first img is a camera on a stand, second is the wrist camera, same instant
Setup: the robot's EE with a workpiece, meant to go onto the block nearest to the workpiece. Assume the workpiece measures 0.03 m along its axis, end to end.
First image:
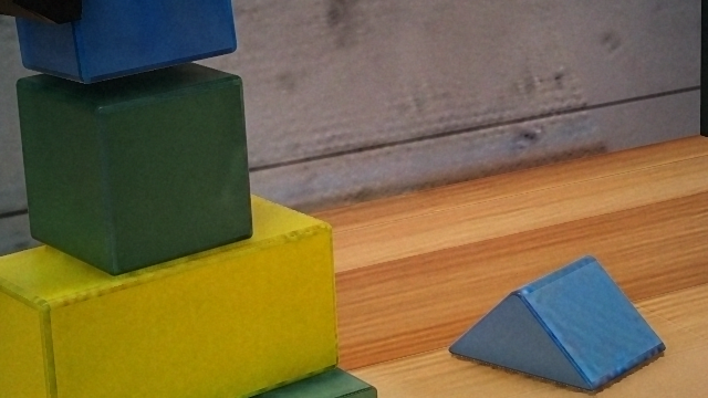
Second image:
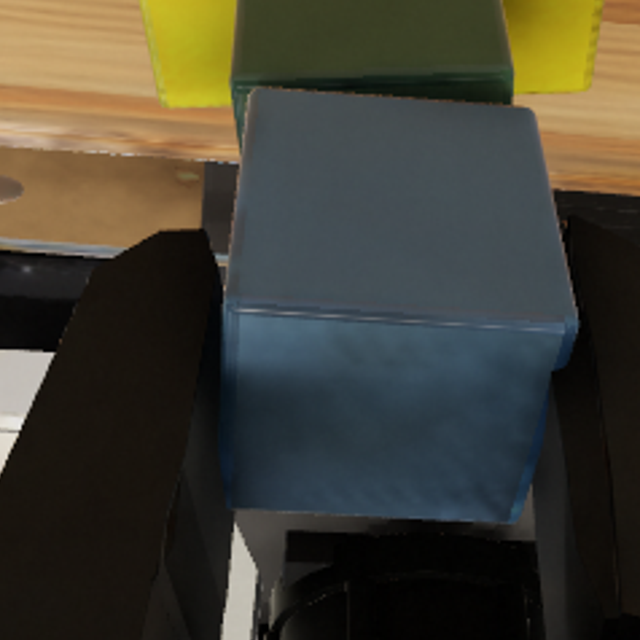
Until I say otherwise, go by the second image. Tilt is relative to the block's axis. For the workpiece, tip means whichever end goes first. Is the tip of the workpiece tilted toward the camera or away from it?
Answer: away

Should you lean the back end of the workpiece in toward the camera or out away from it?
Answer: away

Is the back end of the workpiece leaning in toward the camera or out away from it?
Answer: toward

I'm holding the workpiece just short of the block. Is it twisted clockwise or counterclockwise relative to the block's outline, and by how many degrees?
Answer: Clockwise, 7.1 degrees.

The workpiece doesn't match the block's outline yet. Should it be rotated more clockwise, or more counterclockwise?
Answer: It should be rotated more counterclockwise.

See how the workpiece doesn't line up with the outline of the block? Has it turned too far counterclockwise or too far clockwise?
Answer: clockwise

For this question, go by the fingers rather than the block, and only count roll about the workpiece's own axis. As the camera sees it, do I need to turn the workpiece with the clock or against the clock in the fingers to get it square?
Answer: against
